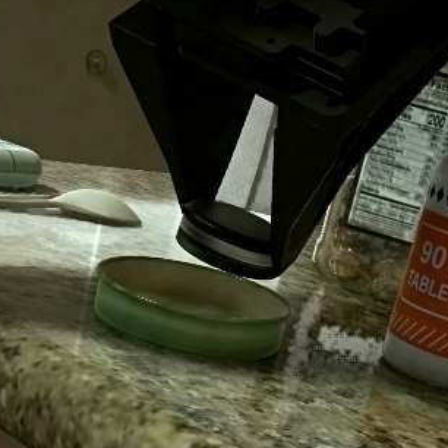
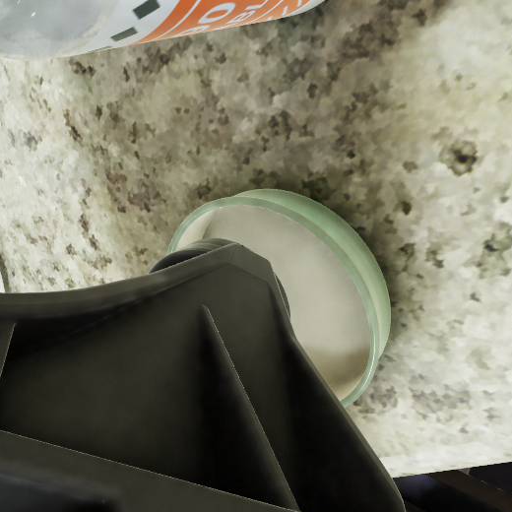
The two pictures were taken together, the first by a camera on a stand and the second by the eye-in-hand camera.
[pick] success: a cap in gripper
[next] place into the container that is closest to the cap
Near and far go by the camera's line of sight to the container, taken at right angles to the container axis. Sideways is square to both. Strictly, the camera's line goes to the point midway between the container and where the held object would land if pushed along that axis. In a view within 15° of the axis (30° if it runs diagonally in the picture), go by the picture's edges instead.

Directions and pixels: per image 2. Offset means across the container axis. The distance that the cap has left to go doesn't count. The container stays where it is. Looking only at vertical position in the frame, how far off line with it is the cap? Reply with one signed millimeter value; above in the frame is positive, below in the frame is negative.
+8.3 mm
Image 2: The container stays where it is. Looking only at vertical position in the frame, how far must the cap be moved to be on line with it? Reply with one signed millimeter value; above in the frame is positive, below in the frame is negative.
-8.3 mm
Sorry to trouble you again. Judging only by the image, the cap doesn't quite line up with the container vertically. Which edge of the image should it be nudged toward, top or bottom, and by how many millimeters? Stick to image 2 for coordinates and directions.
Bottom, 8.3 mm
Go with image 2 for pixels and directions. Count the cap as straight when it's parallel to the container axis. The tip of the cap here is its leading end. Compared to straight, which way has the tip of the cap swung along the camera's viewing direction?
Away from the camera
